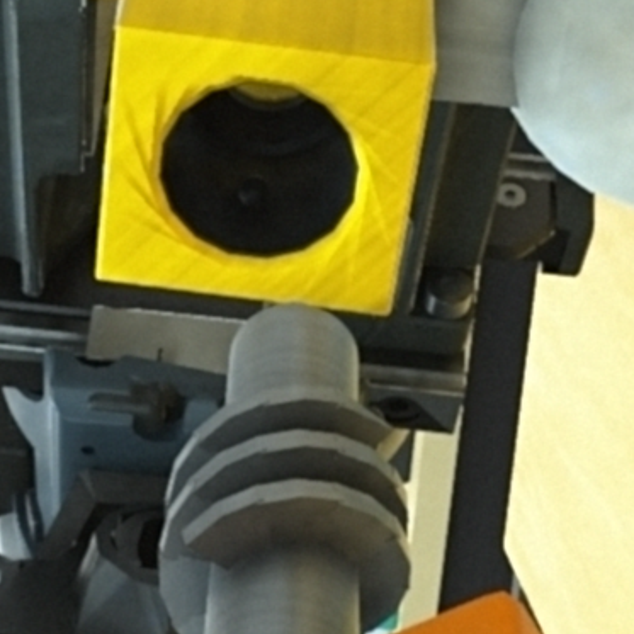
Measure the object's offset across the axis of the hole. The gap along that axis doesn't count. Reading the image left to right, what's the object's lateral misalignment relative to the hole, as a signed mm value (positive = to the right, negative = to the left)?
+3 mm
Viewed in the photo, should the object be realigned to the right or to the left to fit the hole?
Left
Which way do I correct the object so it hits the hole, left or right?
left
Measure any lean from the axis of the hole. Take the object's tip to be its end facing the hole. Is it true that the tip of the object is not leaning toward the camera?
Yes
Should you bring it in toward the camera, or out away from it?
Out away from it
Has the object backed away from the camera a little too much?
No
